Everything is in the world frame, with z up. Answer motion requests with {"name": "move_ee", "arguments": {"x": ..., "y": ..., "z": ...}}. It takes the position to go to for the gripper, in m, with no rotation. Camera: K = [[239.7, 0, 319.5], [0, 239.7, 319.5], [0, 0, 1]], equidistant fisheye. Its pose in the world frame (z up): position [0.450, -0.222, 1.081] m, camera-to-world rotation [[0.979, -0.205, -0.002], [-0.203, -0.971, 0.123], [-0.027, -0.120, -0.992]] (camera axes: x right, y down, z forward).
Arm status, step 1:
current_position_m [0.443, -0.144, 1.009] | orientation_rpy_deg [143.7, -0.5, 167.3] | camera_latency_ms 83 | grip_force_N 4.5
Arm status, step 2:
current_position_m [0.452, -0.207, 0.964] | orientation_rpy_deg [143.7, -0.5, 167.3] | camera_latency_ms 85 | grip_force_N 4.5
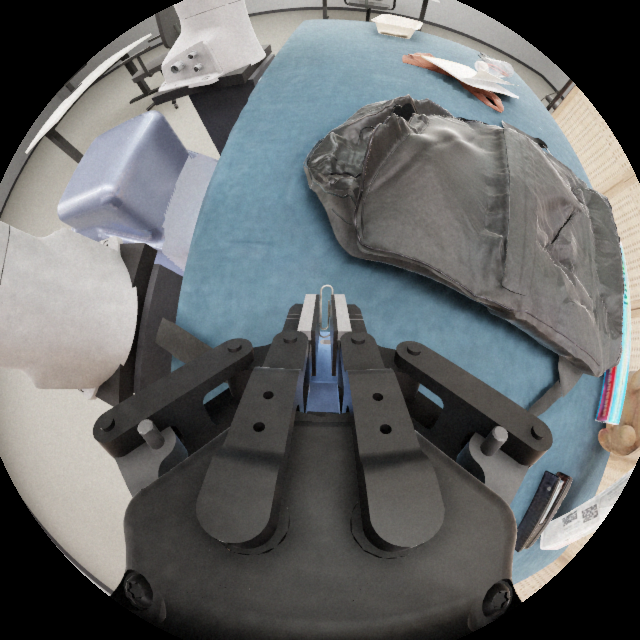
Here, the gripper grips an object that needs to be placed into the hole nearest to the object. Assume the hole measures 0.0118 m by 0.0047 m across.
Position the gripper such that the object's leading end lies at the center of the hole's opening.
{"name": "move_ee", "arguments": {"x": 0.456, "y": -0.210, "z": 0.949}}

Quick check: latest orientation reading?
[143.7, -0.5, 167.3]

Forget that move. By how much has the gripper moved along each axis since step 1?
[0.009, -0.063, -0.045]
